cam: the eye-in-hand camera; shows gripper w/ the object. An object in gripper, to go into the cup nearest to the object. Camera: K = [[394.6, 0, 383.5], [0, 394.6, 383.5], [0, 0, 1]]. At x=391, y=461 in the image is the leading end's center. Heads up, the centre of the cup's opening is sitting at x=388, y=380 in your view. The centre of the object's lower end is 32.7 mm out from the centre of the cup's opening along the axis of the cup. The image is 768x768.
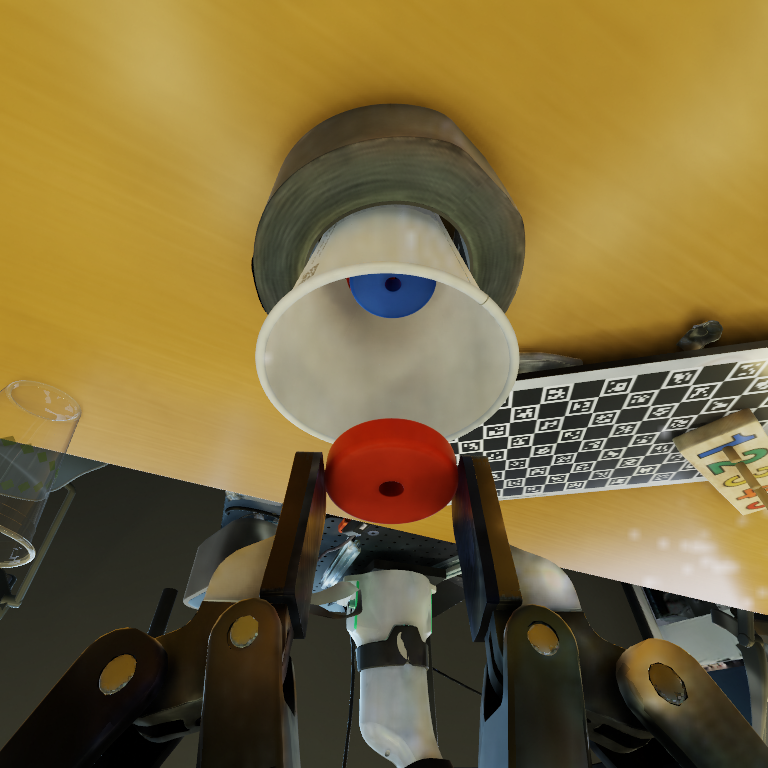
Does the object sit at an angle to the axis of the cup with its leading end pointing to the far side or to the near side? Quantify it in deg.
Far side, 7°

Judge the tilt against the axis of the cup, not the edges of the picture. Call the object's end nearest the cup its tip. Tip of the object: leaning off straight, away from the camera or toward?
Away

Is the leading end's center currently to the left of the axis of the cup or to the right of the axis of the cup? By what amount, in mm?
Right, 0.4 mm

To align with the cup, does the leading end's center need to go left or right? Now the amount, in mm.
Left, 0.4 mm
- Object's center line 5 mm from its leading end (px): x=391, y=474
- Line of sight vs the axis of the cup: 46°
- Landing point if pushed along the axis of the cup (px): x=389, y=381
